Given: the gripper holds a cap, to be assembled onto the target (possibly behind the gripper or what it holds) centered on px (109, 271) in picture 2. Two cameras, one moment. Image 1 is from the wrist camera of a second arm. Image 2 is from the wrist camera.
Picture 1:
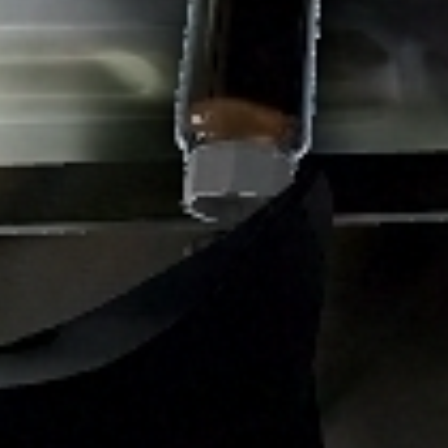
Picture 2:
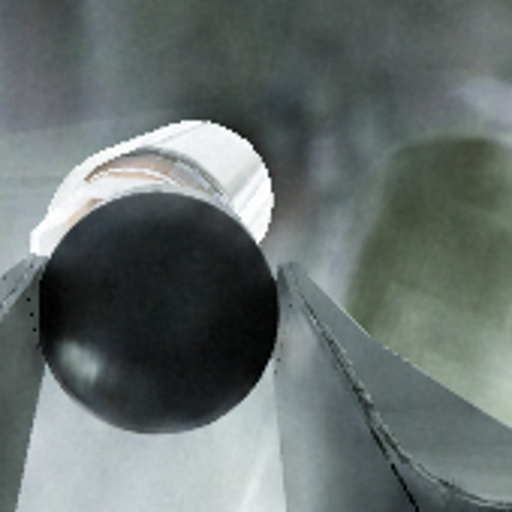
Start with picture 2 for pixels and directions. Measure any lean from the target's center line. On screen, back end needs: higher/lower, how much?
Lower, 5°

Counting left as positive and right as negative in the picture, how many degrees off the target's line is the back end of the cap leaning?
-10°

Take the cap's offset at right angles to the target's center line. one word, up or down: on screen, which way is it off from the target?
down

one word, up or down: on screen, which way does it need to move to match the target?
up

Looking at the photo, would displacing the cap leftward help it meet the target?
Yes

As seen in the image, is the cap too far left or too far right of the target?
Too far right

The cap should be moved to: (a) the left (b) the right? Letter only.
a
